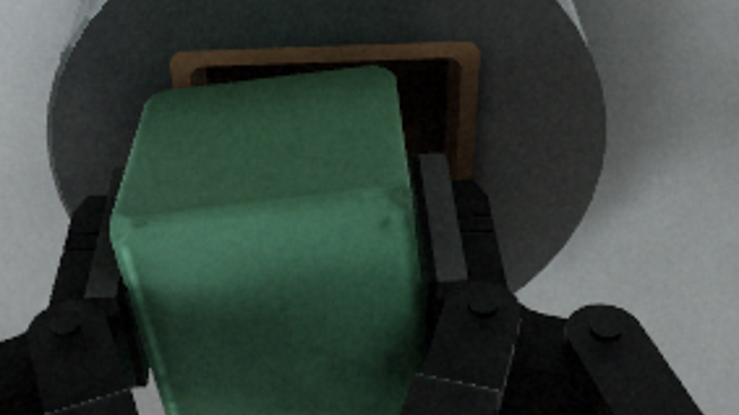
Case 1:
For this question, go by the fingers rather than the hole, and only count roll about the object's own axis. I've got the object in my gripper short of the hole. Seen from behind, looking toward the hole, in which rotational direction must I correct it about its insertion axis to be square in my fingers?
Clockwise

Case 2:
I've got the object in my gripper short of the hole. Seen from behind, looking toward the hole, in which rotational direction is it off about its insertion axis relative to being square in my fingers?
Counter-clockwise

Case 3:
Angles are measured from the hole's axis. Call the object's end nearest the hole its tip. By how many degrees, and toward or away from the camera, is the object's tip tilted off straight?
8 degrees, away from the camera.

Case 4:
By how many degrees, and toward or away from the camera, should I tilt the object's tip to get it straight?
8 degrees, toward the camera.

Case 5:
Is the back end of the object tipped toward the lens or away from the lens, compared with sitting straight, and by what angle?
Toward the lens, 8°

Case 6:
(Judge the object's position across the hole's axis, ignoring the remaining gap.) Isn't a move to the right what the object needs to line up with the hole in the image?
Yes

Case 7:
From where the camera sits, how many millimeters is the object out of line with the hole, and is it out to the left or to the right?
8.8 mm, to the left

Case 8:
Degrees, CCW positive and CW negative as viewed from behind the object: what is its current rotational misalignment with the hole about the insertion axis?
5°

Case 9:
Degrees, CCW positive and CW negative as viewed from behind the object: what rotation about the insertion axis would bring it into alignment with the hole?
-5°
